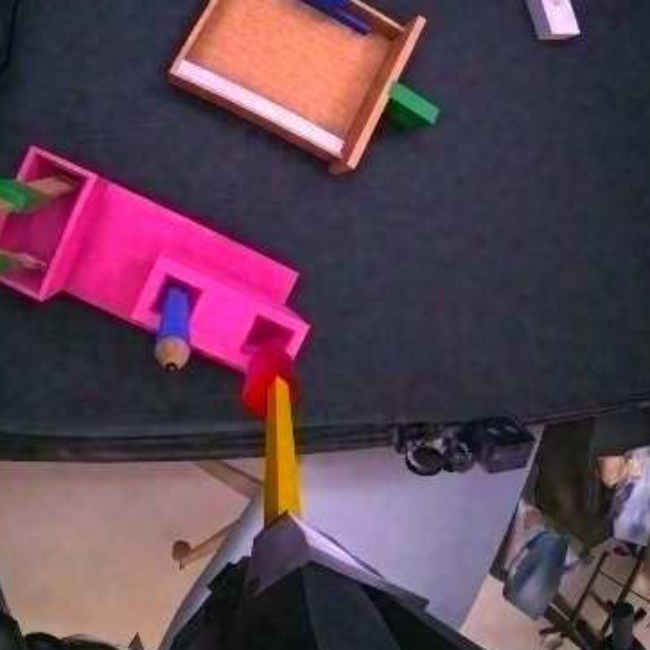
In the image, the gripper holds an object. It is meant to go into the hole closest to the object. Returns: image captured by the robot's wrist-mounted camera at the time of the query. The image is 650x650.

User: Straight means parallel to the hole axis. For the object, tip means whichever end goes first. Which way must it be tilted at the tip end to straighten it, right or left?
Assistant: left
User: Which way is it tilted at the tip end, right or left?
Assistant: right
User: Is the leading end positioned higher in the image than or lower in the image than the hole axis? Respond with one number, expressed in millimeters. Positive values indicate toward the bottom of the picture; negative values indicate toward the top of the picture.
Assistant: 5
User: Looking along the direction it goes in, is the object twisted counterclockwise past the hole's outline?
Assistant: No.
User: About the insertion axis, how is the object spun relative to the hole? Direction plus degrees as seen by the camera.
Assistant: CW 11°
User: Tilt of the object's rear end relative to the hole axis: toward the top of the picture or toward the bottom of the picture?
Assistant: up
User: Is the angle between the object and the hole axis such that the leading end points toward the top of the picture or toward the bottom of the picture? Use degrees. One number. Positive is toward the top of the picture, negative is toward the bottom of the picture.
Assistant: -2
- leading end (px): [270, 359]
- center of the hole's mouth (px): [266, 342]
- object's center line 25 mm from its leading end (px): [269, 373]
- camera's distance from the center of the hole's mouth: 25.2 cm
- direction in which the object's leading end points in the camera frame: [0.00, -0.15, 0.99]
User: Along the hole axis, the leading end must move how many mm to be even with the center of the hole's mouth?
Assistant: Hard to tell from this far: probably 6 to 32 mm. A closer look would help.
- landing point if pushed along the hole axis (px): [265, 352]
